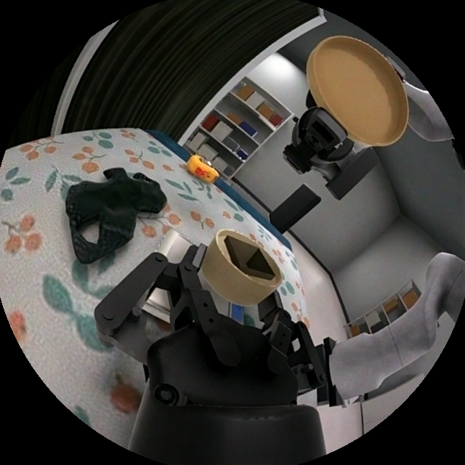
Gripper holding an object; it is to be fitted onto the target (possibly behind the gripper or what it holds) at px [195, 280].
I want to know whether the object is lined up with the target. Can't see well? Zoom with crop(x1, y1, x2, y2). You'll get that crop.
crop(80, 210, 290, 420)
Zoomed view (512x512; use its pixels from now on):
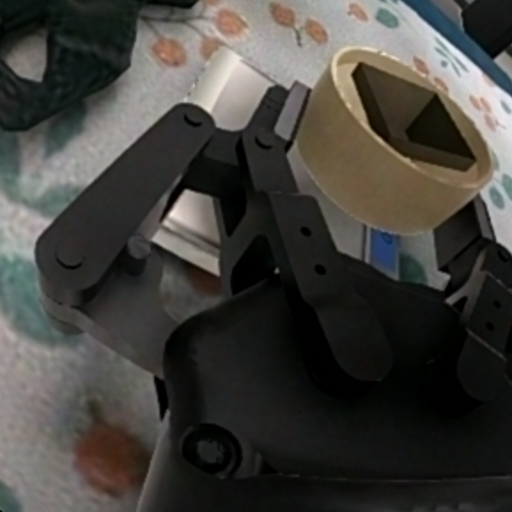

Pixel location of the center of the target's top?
[283, 172]

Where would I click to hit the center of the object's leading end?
[372, 164]

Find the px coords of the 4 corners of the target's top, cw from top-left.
[221, 42], [378, 145], [367, 318], [124, 208]

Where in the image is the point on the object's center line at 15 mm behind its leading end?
[395, 137]

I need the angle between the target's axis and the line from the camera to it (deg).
43

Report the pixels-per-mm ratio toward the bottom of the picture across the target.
2.3

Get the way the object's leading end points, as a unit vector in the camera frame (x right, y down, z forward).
[-0.54, 0.76, 0.35]

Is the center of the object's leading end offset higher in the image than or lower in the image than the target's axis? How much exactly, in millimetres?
19.2 mm lower

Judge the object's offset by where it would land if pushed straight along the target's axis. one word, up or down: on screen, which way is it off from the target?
down

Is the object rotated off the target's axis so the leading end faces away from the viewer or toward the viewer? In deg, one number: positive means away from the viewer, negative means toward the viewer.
-4

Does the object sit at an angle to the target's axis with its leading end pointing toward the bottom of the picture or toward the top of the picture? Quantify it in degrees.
11 degrees down

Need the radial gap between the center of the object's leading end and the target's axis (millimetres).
19.3
